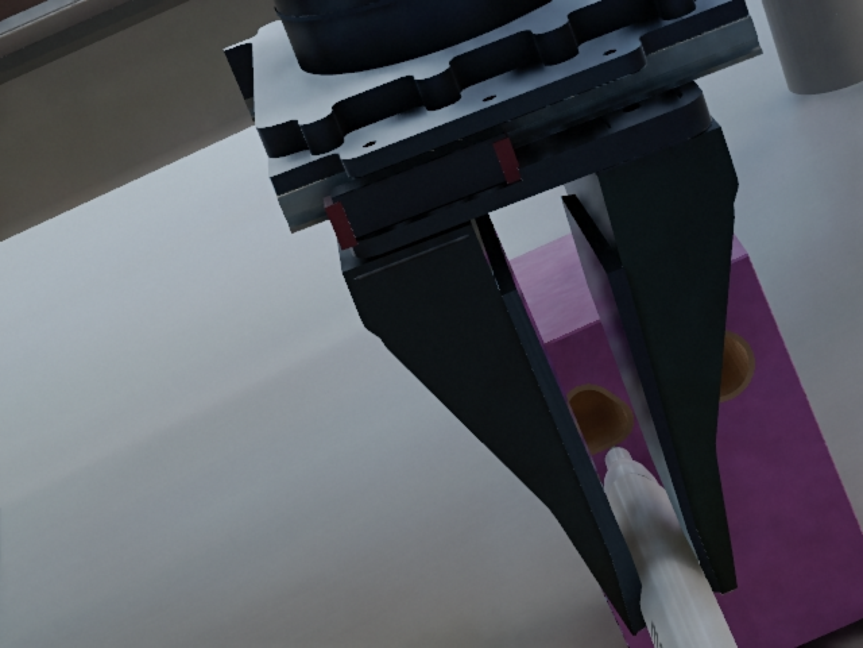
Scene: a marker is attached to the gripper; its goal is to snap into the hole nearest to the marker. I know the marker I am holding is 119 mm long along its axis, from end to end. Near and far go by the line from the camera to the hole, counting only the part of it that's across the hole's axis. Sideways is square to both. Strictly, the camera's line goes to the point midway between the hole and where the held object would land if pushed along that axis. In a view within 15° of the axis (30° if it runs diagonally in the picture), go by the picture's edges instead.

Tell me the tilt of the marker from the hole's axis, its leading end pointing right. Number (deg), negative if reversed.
0

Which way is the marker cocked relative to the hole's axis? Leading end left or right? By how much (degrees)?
0°
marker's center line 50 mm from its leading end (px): (660, 563)
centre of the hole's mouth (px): (593, 421)

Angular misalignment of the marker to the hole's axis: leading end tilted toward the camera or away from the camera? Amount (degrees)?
0°

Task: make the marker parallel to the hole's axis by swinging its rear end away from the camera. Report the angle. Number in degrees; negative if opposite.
0
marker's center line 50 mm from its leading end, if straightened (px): (660, 565)
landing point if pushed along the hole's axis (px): (607, 433)

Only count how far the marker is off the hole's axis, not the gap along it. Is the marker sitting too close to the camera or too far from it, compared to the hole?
Too far

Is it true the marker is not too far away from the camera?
No
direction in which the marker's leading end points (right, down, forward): [-0.09, -0.35, 0.93]
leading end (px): (613, 448)

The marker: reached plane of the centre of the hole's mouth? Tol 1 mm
no
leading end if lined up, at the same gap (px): (599, 435)
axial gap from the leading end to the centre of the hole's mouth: 7.4 mm
